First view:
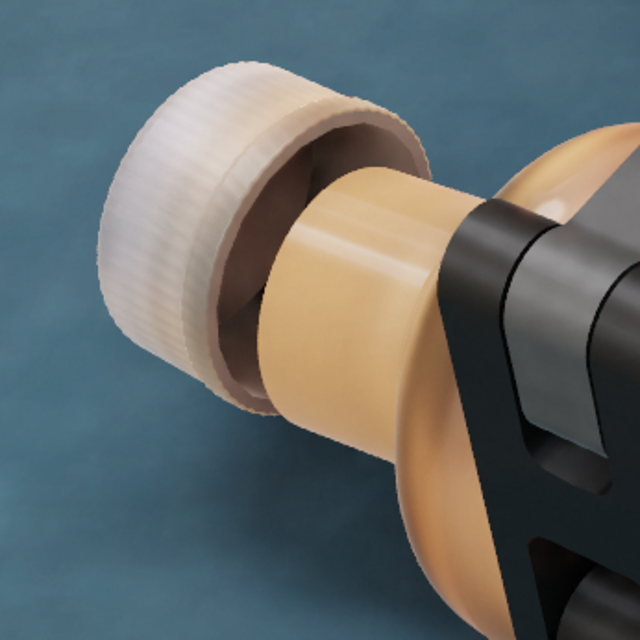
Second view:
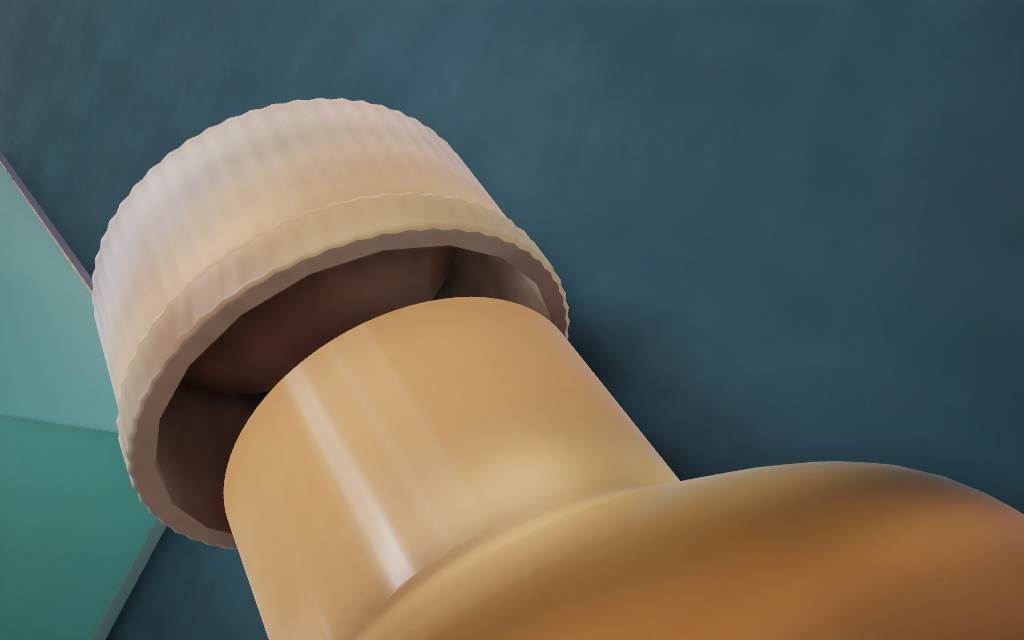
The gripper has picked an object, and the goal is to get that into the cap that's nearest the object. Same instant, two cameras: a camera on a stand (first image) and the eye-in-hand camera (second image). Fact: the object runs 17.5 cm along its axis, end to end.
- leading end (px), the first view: (348, 299)
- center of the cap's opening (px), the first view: (321, 263)
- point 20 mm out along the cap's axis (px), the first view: (440, 323)
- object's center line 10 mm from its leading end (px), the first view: (410, 321)
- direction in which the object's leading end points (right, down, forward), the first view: [-0.71, -0.30, 0.63]
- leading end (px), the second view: (414, 449)
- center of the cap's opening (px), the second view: (369, 407)
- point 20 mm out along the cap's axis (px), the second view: (463, 594)
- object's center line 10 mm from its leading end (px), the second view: (460, 532)
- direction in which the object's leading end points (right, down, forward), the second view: [-0.45, -0.60, 0.66]
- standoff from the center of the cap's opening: 4 mm
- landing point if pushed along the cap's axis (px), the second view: (396, 416)
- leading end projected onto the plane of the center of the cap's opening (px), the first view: (324, 287)

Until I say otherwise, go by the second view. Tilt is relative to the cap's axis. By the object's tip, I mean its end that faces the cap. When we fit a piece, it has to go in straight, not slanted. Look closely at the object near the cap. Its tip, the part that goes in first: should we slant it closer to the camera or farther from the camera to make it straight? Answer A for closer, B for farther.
A

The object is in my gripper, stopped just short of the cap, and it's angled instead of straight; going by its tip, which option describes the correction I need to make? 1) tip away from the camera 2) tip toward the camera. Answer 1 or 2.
2

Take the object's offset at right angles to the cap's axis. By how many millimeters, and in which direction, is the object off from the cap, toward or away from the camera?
3 mm away from the camera

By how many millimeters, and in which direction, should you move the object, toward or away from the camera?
3 mm toward the camera
